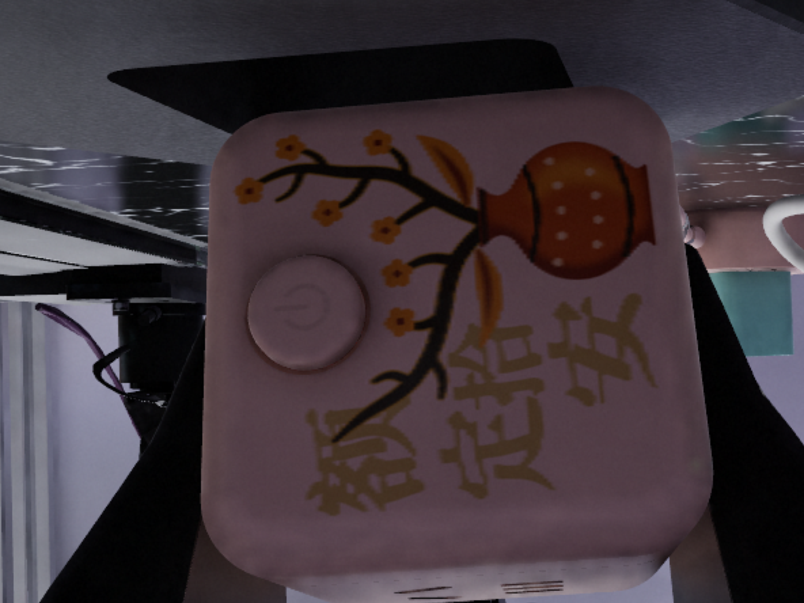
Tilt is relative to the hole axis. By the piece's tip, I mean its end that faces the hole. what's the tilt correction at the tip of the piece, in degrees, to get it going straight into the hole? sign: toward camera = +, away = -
+17°
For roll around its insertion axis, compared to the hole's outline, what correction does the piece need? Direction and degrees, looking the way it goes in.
Counterclockwise 7°
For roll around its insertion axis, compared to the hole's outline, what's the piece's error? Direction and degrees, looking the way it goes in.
Clockwise 7°
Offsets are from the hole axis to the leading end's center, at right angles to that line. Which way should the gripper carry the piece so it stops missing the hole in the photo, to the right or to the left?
It should carry it to the left.
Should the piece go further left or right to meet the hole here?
left
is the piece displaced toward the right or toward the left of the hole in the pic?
toward the right
